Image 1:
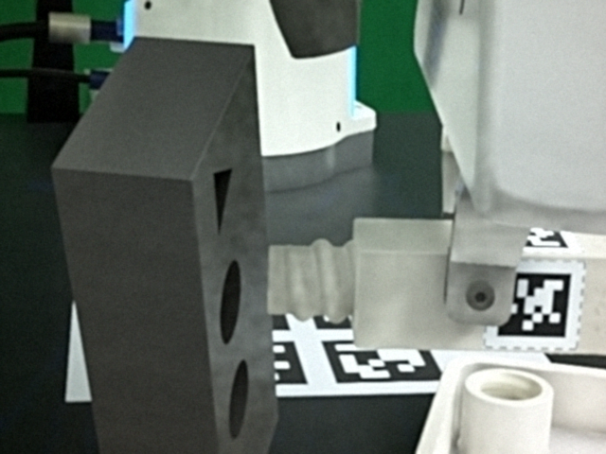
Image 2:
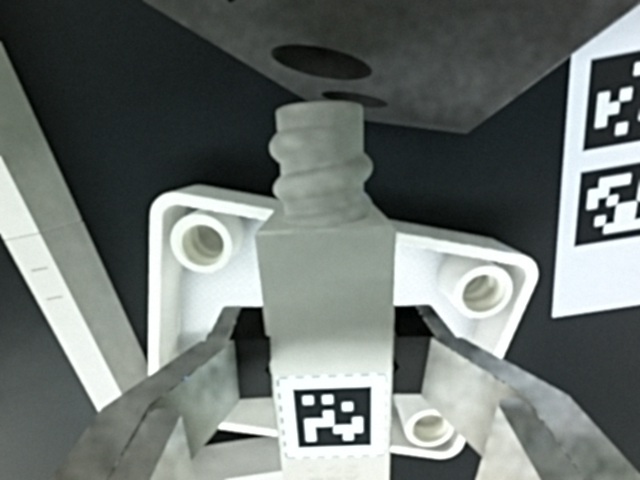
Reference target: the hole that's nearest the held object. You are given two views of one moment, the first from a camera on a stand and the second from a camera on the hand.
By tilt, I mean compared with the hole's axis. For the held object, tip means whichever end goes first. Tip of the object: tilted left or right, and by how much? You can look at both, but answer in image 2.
Left by 12.0°
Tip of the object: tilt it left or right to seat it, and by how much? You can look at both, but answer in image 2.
Right by 12.0°
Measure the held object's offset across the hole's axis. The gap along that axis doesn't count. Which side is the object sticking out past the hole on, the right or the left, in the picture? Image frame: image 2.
right
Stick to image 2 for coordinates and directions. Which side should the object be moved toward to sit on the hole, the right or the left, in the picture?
left
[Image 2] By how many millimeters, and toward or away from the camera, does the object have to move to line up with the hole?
7.8 mm away from the camera.
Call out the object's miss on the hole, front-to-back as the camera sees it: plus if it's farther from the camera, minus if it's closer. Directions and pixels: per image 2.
-7.8 mm
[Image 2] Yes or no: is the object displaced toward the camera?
Yes
